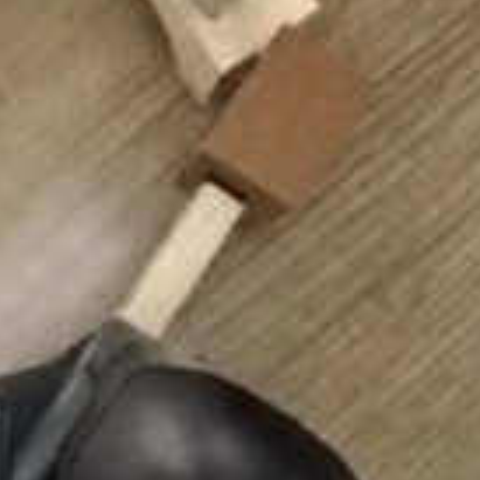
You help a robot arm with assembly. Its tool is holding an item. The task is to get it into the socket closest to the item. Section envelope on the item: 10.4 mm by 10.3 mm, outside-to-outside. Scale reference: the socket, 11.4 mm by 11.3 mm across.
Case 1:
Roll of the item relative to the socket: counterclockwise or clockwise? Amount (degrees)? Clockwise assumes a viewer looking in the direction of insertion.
Can't tell exactly from this view: probably between 9° clockwise and 29° counterclockwise. A closer look or another angle would help.
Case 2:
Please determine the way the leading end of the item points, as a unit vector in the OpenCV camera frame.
[0.55, -0.84, 0.01]
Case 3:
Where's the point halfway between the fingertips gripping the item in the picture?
(56,443)
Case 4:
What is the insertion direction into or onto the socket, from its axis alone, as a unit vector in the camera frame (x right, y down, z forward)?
[0.54, -0.84, -0.02]
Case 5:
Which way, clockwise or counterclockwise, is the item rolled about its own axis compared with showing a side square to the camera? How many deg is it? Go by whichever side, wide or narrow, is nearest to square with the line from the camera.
Unclear from this view: somewhere between 21° clockwise and 17° counterclockwise. I'd look again from closer, or from another side.
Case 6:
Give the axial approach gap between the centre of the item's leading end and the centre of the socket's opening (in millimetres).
3.1 mm
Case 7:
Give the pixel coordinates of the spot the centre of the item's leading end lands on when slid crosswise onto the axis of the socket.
(218,198)
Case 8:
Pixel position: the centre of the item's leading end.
(221,196)
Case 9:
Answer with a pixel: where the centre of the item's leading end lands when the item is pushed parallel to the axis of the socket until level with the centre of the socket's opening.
(228,185)
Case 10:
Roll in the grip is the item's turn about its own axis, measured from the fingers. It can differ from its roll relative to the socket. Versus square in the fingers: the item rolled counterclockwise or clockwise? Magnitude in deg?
Can't tell exactly from this view: probably between 13° clockwise and 25° counterclockwise. I'd look again from closer, or from another side.
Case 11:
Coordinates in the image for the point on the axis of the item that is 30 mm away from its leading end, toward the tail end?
(152,302)
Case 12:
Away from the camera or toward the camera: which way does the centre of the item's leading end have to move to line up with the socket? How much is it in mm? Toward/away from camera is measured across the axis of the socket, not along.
Hard to tell from this view: probably between 0.0 mm and 16.0 mm away. I'd look again from closer, or from another side.
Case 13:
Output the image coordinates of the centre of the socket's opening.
(225,188)
